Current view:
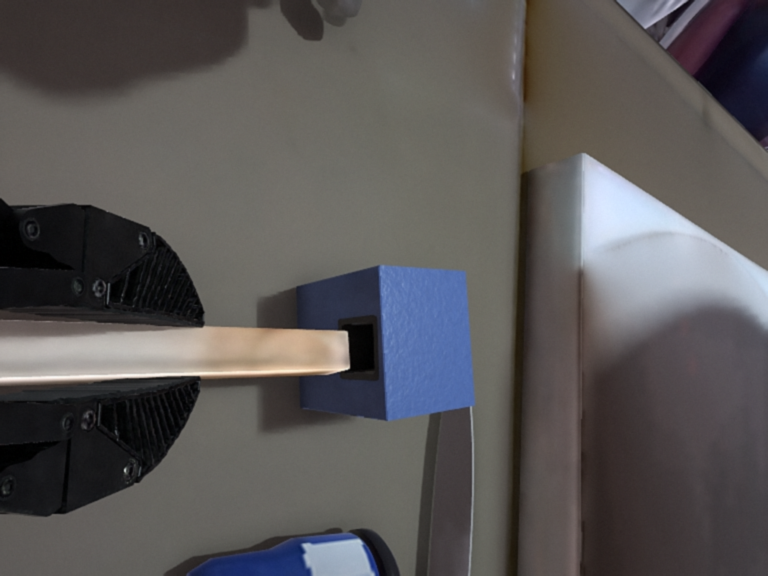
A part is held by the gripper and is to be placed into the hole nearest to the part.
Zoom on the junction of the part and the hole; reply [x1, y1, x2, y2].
[150, 220, 400, 470]
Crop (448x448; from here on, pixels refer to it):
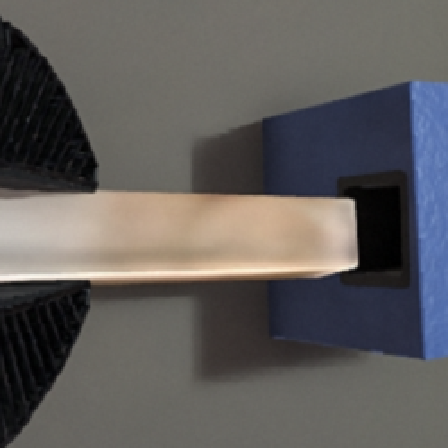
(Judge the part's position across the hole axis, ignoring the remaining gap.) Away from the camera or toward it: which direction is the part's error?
Away from the camera.
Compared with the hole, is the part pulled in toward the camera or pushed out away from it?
Pushed out
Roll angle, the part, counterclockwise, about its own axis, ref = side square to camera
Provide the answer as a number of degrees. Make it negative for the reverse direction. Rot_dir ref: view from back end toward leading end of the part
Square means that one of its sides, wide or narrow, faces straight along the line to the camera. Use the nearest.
9.7
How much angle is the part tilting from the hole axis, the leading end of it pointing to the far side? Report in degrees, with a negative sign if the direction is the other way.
-0.1
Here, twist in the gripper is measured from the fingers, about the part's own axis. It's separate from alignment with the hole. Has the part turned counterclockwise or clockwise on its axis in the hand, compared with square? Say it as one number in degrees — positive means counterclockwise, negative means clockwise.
9.8
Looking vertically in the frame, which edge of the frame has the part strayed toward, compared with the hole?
The bottom edge
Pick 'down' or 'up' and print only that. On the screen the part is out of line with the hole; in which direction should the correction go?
up
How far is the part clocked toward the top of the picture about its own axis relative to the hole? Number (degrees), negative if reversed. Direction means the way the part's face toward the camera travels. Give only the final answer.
8.7
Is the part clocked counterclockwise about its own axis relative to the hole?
Yes
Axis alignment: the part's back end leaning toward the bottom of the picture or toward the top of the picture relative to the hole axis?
Up
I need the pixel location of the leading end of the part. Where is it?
(338, 238)
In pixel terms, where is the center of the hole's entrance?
(371, 229)
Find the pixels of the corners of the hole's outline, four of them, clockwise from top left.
(342, 187), (399, 181), (404, 276), (346, 274)
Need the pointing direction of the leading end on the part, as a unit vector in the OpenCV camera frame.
[0.79, 0.08, 0.61]
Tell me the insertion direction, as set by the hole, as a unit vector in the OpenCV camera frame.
[0.79, 0.03, 0.62]
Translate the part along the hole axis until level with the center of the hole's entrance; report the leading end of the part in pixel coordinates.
(358, 237)
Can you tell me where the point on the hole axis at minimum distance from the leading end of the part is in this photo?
(351, 231)
